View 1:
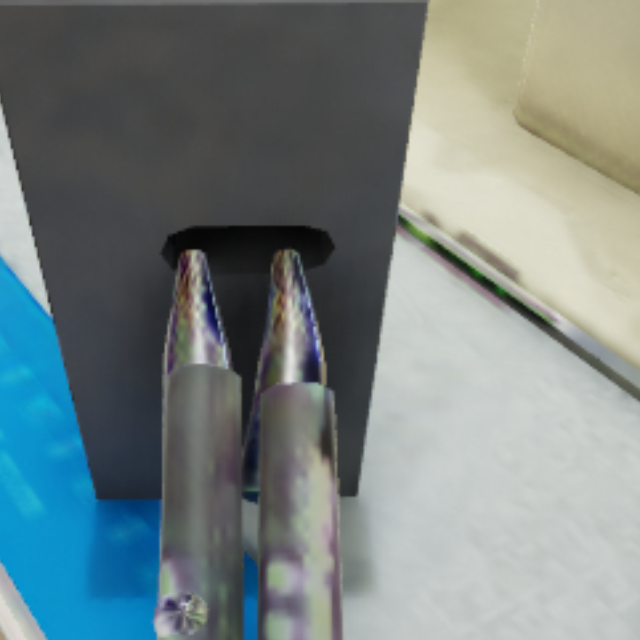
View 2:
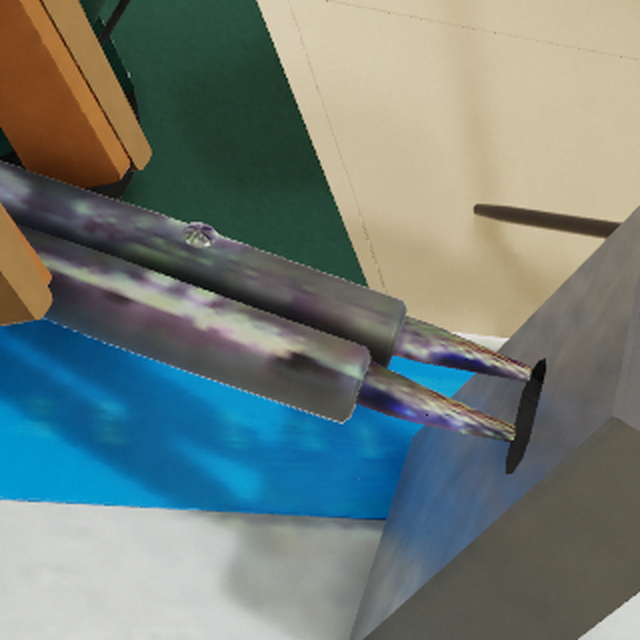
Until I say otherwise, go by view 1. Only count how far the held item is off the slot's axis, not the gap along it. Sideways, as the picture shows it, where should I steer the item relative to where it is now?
Further right
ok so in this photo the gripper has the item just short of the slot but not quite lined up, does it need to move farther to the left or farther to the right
farther to the right
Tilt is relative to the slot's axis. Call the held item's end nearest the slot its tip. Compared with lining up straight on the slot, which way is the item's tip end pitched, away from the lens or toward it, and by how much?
Toward the lens, 18.1°
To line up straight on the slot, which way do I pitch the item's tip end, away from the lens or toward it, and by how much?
Away from the lens, 18.1°
